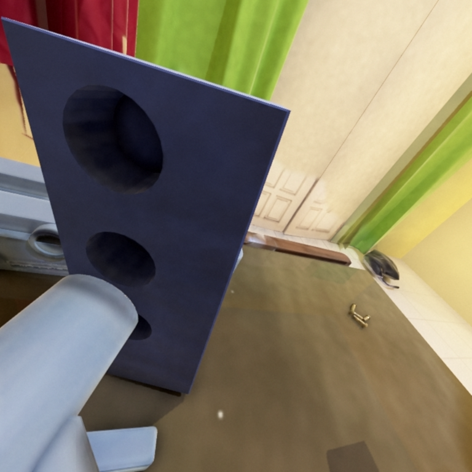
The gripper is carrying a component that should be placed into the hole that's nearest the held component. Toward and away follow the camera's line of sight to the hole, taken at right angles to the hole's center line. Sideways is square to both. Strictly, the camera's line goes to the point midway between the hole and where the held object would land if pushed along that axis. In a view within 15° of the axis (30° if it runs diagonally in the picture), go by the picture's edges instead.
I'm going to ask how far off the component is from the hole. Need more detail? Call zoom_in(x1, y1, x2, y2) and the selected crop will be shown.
zoom_in(0, 150, 250, 400)
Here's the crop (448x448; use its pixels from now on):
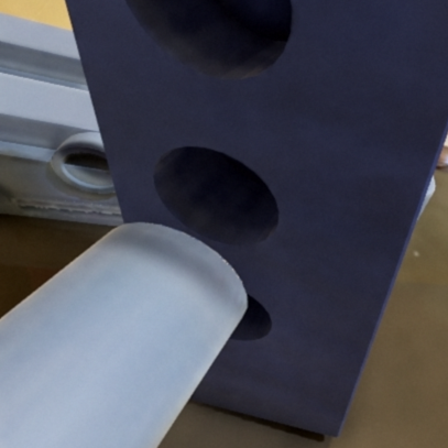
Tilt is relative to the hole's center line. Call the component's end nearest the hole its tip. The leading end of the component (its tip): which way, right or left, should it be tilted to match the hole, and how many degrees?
Left, 3°
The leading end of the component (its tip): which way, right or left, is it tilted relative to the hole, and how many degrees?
Right, 3°
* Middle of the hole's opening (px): (216, 200)
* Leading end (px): (179, 276)
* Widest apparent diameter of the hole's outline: 137 px
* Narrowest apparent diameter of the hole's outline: 84 px
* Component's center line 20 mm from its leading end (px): (51, 418)
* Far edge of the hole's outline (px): (192, 230)
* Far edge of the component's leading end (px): (155, 303)
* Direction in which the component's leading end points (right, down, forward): [0.17, -0.52, 0.84]
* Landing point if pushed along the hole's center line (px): (235, 208)
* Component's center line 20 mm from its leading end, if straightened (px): (61, 422)
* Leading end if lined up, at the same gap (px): (156, 267)
